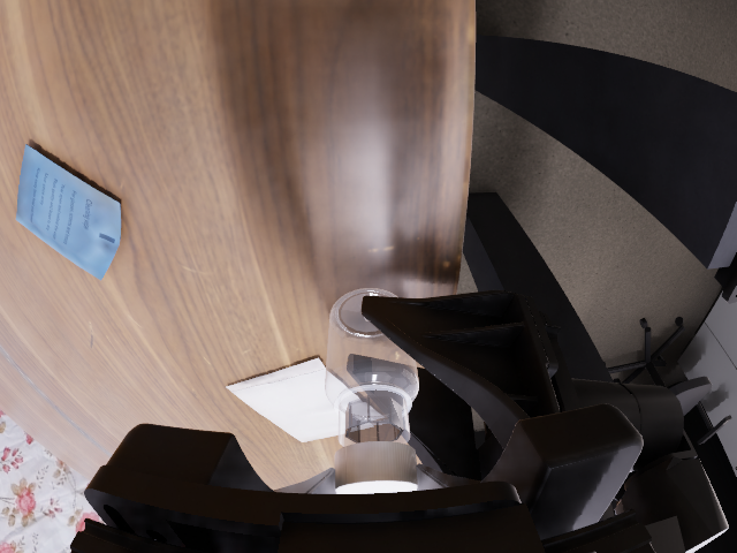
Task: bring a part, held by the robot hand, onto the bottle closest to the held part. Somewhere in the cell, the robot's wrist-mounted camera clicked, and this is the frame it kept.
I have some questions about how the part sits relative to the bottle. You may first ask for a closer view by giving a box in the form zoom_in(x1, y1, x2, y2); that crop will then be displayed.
zoom_in(310, 390, 440, 520)
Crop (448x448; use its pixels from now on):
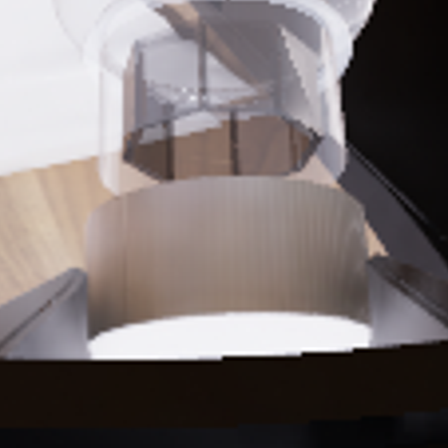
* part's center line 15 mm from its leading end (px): [229, 331]
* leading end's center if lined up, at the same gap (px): [222, 195]
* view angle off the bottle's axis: 64 deg
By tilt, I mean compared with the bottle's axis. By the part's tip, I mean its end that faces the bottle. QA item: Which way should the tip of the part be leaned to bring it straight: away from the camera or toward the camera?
The tip should be leaned 3° away from the camera.
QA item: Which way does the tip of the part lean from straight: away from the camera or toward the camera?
The tip leans 3° toward the camera.
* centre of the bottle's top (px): [220, 151]
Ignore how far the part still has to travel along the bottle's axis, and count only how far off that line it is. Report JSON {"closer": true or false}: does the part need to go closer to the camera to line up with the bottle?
{"closer": true}
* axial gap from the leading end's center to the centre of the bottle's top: 0.64 cm
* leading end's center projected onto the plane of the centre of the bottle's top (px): [223, 182]
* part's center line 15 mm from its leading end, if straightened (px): [229, 329]
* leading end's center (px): [225, 225]
